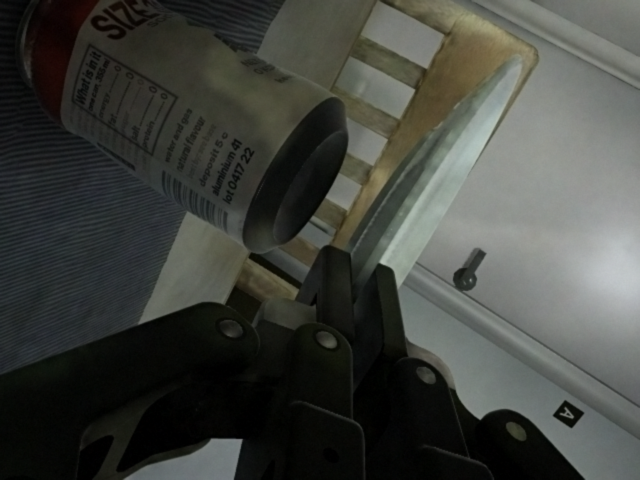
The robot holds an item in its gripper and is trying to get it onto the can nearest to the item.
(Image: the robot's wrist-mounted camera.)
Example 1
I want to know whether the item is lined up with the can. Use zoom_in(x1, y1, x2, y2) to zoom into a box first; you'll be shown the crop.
zoom_in(150, 90, 490, 430)
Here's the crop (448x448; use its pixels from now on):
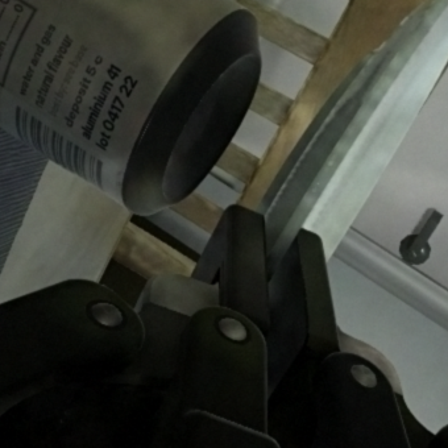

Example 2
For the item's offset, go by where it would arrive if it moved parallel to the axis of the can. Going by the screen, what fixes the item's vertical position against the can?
Bring it lower

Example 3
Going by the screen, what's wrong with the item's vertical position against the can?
It's high
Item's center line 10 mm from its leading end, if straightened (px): (334,197)
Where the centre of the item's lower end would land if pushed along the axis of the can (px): (209,118)
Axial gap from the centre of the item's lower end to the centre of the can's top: 30.3 mm
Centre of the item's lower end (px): (302,177)
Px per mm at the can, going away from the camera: 0.9
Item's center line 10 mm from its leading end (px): (334,197)

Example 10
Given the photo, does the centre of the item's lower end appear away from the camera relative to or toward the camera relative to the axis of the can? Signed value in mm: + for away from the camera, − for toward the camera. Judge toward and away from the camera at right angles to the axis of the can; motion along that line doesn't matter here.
-8.3

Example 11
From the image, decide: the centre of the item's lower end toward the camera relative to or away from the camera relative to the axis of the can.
Toward
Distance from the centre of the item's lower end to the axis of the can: 9.1 mm
